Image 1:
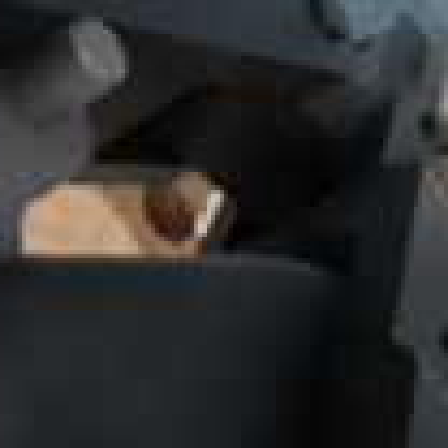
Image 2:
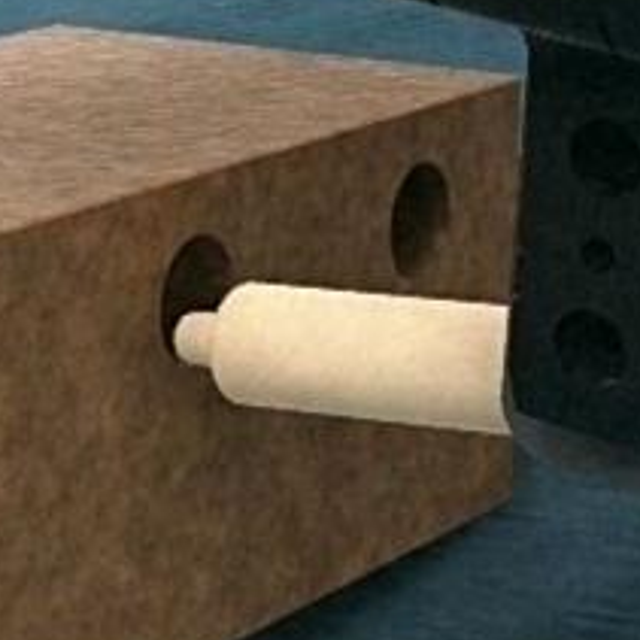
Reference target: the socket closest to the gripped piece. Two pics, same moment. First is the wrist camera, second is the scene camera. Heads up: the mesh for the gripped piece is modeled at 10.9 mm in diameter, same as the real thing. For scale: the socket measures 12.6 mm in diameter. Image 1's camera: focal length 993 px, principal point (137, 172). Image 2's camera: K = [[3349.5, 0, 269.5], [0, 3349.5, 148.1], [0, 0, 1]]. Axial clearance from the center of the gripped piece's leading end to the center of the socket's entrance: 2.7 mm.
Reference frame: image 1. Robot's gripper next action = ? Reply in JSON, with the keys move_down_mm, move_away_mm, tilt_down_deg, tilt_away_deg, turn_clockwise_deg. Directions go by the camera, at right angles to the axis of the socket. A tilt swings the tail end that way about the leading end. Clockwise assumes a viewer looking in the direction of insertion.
{"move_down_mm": -5.8, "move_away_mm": -2.9, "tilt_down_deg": -2, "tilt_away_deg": 3, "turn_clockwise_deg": 0}
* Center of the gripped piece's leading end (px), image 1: (203, 230)
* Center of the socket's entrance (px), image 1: (169, 212)
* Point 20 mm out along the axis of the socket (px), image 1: (247, 168)
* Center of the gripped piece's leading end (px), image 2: (184, 337)
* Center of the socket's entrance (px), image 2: (197, 300)
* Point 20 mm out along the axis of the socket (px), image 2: (382, 329)
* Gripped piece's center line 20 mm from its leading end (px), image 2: (369, 356)
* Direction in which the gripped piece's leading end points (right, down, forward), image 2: [-0.83, -0.05, 0.55]
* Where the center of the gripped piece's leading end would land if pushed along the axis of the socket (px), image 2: (159, 333)
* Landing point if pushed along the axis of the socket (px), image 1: (193, 235)
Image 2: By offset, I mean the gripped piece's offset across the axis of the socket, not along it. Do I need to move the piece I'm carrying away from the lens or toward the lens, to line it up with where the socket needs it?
I need to move it away from the lens.
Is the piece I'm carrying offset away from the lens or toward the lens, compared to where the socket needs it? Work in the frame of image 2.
It's offset toward the lens.
